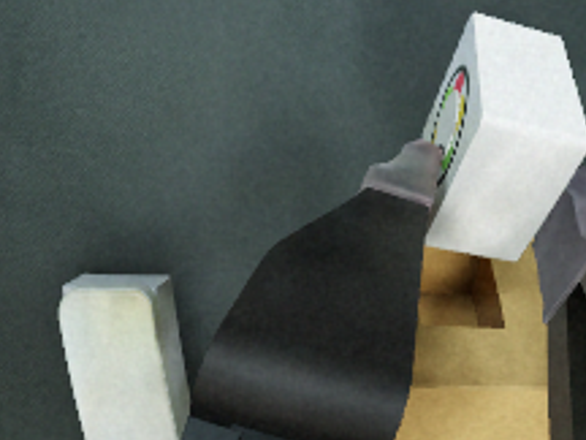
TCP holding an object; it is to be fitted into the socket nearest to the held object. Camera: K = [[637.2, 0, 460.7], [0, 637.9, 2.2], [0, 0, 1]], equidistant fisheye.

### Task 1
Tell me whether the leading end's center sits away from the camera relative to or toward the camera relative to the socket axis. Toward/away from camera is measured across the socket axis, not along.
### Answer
Toward
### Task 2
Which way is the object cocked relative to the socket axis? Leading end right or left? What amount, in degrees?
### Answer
Left, 11°
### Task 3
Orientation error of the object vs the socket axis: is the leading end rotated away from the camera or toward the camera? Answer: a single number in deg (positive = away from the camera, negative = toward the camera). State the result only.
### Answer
+12
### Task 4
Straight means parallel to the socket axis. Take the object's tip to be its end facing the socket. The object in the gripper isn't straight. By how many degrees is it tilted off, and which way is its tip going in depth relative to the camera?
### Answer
12°, tip away from the camera
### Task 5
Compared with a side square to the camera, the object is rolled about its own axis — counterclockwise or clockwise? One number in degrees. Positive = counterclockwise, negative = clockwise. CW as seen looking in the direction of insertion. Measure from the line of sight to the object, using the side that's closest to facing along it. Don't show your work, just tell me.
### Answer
+21
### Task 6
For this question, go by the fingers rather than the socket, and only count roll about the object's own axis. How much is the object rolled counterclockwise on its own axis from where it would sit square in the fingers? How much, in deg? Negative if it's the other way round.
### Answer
+5
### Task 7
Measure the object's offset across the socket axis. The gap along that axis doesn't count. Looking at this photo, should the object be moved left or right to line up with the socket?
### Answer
It should be moved right.
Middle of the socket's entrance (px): [456, 279]
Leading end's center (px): [465, 194]
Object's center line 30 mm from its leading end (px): [513, 98]
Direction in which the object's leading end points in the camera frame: [-0.33, 0.83, 0.46]
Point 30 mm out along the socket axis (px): [477, 191]
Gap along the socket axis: 36 mm
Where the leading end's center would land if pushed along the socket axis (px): [439, 305]
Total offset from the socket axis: 12 mm
